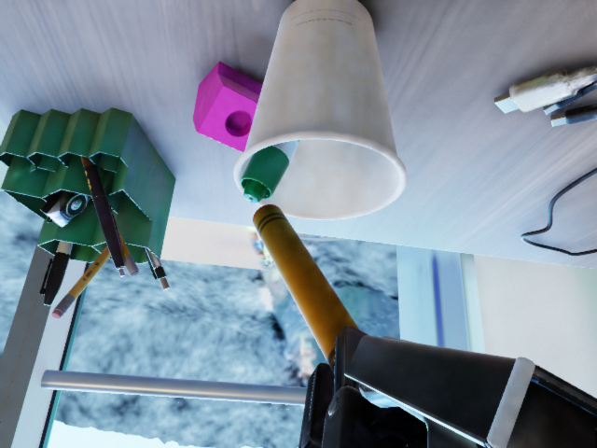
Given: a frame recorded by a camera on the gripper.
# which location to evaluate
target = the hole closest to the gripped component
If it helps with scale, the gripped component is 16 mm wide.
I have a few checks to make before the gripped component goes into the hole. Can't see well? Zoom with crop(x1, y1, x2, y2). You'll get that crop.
crop(100, 30, 400, 330)
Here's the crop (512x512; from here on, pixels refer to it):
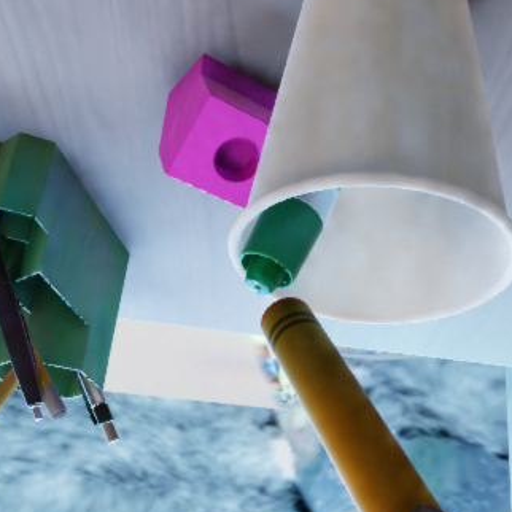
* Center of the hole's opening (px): [237, 160]
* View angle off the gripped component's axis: 38°
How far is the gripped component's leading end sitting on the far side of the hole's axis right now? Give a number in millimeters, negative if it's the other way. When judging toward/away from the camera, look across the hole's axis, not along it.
+0.1
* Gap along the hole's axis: 101.8 mm
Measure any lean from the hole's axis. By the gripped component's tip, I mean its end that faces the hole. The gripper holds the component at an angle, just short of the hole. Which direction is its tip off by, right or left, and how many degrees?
Left, 5 degrees
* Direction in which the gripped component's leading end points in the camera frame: [-0.37, -0.54, 0.76]
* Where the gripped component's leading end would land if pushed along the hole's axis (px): [221, 167]
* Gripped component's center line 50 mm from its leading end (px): [348, 424]
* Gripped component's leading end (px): [285, 318]
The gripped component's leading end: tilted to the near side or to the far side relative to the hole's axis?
Far side
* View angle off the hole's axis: 28°
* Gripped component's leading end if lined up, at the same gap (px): [306, 309]
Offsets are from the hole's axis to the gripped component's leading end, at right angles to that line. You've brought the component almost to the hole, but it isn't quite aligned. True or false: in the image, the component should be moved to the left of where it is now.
False
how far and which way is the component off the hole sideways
7.0 mm left
